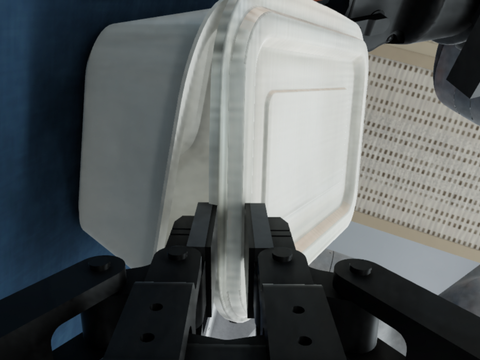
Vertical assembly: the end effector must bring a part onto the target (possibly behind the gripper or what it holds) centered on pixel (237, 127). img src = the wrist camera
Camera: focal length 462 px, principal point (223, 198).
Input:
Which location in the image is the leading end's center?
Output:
(306, 145)
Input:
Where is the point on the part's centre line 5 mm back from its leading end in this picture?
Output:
(315, 146)
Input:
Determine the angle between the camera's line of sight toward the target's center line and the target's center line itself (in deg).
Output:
79°
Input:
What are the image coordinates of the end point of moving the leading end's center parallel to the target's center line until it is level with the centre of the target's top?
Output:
(238, 124)
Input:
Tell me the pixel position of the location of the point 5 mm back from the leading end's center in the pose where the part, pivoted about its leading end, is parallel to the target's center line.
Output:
(315, 148)
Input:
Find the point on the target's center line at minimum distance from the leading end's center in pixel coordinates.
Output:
(305, 147)
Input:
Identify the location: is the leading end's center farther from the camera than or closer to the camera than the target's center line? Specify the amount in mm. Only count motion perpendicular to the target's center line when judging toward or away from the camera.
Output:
Can't tell exactly from this view: probably between 9.0 mm closer and 3.0 mm farther. A closer look or another angle would help.
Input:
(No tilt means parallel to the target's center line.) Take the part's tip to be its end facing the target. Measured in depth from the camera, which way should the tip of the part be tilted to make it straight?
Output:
Toward the camera
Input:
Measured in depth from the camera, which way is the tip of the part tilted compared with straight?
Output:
Away from the camera
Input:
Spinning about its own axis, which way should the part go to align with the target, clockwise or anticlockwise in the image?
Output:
It should go anticlockwise.
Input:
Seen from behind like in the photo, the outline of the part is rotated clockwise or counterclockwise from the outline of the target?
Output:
clockwise
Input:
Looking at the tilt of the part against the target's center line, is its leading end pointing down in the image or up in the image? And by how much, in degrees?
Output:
down, 11°
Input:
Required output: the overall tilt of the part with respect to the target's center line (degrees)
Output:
20°
